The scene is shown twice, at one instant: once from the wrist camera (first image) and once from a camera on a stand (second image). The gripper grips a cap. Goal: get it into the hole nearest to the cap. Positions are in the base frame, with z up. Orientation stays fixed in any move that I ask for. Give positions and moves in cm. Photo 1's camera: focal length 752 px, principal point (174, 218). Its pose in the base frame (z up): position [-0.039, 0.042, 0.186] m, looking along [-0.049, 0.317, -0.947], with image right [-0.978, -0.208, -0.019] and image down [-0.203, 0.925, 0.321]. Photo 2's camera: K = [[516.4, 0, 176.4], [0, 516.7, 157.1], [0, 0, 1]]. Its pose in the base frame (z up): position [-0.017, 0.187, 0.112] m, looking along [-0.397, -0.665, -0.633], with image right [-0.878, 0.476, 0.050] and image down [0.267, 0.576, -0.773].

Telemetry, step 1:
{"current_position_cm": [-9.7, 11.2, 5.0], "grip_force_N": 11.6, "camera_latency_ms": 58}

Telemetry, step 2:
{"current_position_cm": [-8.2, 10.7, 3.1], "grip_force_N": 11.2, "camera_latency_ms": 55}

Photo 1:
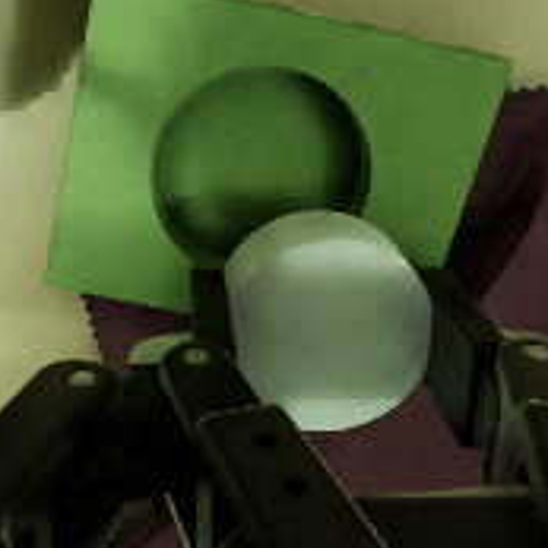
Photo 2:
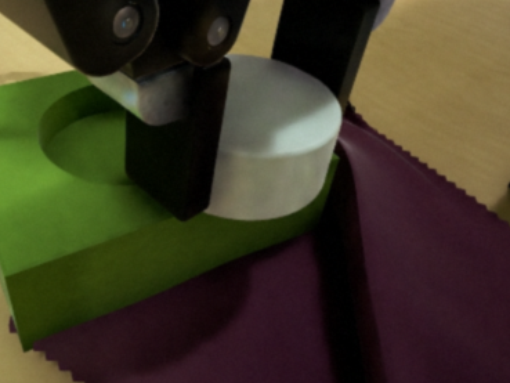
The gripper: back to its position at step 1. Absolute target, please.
[-9.7, 11.2, 5.0]
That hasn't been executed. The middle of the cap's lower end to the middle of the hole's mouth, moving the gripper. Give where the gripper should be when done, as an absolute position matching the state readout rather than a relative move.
[-6.3, 8.1, 3.0]
